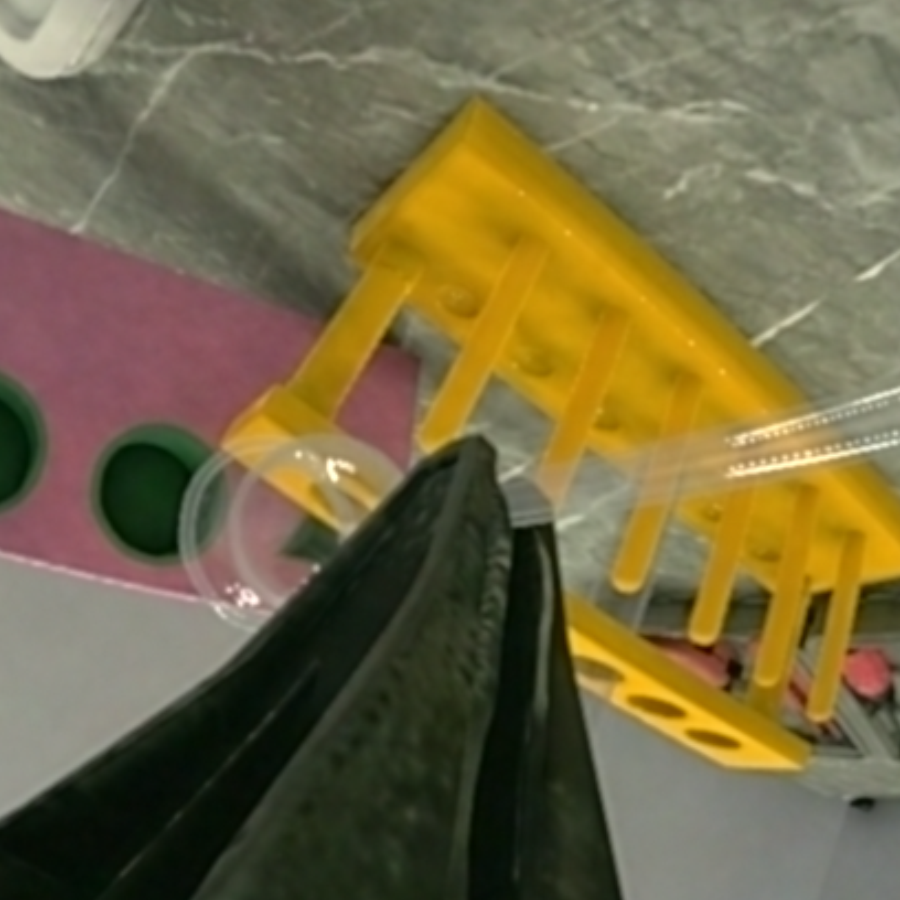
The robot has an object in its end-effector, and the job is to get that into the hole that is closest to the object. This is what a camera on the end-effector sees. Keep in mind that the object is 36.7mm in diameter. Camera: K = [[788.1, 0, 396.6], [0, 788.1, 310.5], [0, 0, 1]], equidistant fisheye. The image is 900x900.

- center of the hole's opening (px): (160, 494)
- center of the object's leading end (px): (269, 535)
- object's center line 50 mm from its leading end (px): (455, 510)
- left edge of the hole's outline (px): (98, 486)
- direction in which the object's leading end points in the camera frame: [-0.63, 0.29, 0.72]
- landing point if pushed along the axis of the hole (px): (134, 548)
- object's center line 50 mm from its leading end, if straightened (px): (420, 515)
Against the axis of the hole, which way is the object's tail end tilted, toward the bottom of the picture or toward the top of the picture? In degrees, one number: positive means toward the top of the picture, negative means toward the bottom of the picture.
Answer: 1
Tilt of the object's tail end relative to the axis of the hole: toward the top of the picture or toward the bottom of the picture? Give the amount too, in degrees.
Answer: up, 1°
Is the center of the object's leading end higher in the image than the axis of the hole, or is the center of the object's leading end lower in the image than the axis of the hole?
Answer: lower
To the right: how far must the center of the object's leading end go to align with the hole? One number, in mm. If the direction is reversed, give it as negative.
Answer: 7.8
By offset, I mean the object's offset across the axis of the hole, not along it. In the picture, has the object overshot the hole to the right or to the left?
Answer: It has overshot to the left.
